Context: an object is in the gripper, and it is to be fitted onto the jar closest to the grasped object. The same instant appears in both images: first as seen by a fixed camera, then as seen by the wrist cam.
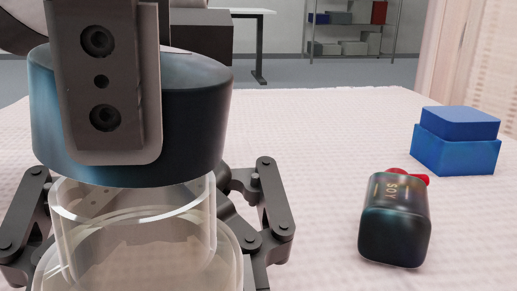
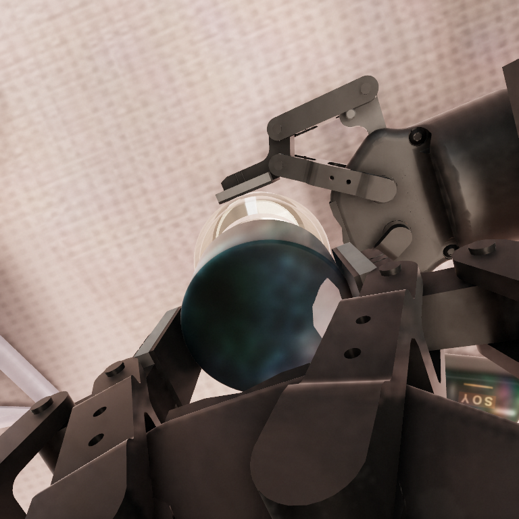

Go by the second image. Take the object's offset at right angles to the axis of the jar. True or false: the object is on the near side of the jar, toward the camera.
False
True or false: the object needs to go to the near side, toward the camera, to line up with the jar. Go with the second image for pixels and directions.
True
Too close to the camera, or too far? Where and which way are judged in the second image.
Too far.
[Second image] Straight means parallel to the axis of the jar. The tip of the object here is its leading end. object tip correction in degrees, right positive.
-1.5
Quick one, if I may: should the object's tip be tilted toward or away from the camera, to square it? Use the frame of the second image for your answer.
Away
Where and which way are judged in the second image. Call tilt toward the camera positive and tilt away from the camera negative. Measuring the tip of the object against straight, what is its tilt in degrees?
+8.4°
